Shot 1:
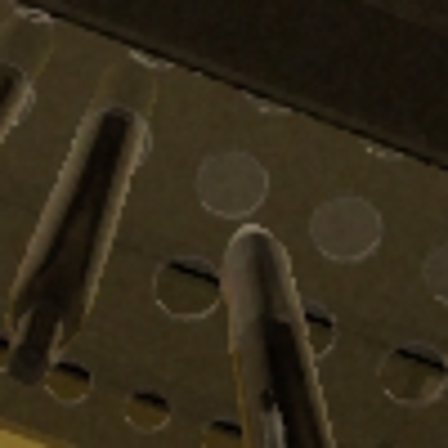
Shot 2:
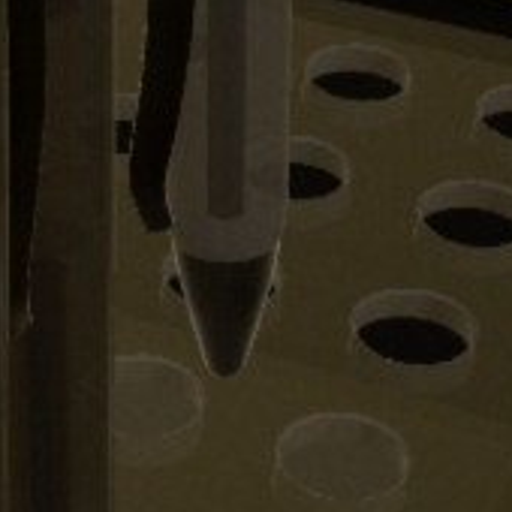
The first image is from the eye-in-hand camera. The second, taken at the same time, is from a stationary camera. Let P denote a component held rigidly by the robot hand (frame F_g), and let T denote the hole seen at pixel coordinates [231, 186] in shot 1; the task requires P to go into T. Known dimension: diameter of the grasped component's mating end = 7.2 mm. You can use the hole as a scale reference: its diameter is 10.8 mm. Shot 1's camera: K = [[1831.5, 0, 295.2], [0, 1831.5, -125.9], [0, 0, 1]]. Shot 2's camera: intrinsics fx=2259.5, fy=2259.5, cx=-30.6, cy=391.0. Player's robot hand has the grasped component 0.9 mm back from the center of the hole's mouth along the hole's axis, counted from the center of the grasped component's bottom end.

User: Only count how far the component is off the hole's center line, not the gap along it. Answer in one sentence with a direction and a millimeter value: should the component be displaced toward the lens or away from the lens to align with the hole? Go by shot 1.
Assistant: It should be displaced 8 mm toward the lens.
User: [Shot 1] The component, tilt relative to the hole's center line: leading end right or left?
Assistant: Left
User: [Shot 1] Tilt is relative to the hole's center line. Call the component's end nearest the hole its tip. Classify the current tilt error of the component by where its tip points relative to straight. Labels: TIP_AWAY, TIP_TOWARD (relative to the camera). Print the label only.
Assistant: TIP_AWAY
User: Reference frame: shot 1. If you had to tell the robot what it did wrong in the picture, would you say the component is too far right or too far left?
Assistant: I'd say it's too far right.
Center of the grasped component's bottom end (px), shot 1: (249, 232)
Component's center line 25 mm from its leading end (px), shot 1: (259, 283)
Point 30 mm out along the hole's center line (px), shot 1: (234, 252)
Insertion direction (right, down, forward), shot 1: [-0.05, -0.16, 0.99]
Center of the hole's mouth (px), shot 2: (140, 395)
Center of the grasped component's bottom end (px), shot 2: (225, 370)
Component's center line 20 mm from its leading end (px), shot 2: (225, 182)
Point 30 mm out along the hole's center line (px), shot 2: (150, 111)
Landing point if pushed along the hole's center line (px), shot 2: (224, 378)
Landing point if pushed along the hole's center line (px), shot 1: (249, 231)
